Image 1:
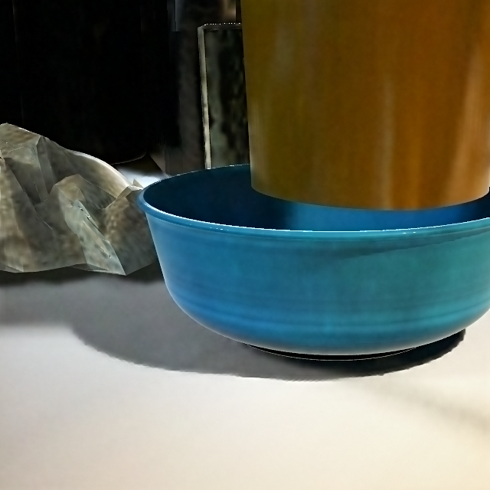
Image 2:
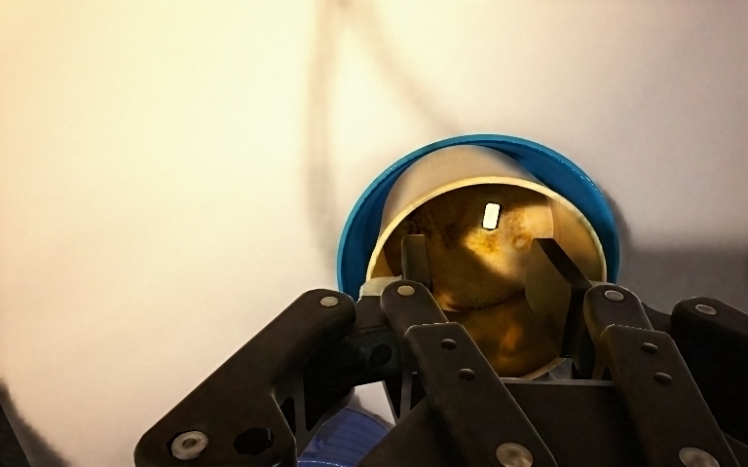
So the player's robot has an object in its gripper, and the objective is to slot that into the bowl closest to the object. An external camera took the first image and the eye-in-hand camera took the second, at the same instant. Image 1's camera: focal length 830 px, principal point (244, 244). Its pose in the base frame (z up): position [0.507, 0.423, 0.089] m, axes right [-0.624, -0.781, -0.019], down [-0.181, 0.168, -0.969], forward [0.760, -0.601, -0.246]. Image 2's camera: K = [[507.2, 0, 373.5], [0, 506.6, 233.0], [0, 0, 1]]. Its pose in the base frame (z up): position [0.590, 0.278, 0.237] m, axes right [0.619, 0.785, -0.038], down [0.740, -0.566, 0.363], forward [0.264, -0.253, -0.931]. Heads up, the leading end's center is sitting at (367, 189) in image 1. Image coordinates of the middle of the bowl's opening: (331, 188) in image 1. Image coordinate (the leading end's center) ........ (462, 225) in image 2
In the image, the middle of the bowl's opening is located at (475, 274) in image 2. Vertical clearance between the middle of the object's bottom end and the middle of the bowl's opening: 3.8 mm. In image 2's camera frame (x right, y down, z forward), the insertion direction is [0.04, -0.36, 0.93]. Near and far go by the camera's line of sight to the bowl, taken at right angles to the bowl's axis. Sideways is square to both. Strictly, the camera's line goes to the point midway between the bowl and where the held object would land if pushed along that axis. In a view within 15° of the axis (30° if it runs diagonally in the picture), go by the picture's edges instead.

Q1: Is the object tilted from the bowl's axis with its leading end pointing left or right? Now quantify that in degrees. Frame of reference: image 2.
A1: 1° right
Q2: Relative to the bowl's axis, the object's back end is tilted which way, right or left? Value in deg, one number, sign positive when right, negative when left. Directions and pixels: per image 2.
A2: -1
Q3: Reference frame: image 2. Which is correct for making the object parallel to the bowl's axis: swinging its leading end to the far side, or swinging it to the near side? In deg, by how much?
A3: 1° to the far side
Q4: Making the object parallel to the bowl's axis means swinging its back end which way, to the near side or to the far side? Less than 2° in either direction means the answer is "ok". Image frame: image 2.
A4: ok
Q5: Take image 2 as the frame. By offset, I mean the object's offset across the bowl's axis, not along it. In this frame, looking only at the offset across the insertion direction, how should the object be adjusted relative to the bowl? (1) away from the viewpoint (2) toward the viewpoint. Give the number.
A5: 1
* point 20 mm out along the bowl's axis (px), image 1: (331, 122)
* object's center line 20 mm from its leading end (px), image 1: (369, 116)
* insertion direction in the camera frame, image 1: [0.02, 0.97, 0.25]
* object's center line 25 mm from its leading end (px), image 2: (470, 252)
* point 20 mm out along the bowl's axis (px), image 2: (483, 297)
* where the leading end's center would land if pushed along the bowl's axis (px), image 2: (461, 222)
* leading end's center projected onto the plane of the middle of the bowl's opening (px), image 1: (367, 203)
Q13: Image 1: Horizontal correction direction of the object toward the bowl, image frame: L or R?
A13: L
